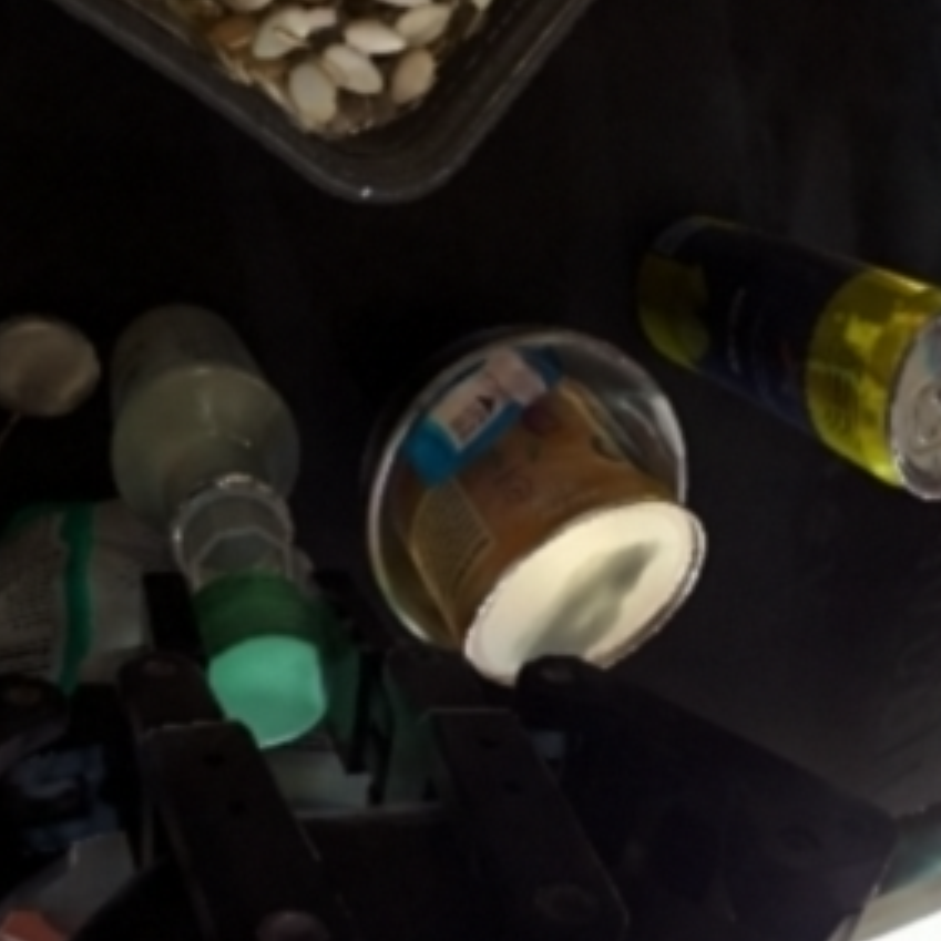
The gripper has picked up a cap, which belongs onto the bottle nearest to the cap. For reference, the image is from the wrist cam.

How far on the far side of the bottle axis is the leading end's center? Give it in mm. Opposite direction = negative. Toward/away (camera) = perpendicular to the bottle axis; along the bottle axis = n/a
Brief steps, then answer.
Leading end at (245, 628), bottle at (242, 574)
Gap along the axis ≈ 14.8 mm
Pushed straight on, it lands at (235, 589)
Its miss has a component of 12.7 px away from the camera
Scale that way ≈ 4.59 px/mm
Offset = 12.7 / 4.59 = 2.8 mm
Answer: 2.8
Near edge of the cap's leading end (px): (229, 571)
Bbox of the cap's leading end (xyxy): [176, 568, 312, 683]
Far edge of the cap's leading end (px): (260, 680)
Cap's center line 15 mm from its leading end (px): (259, 679)
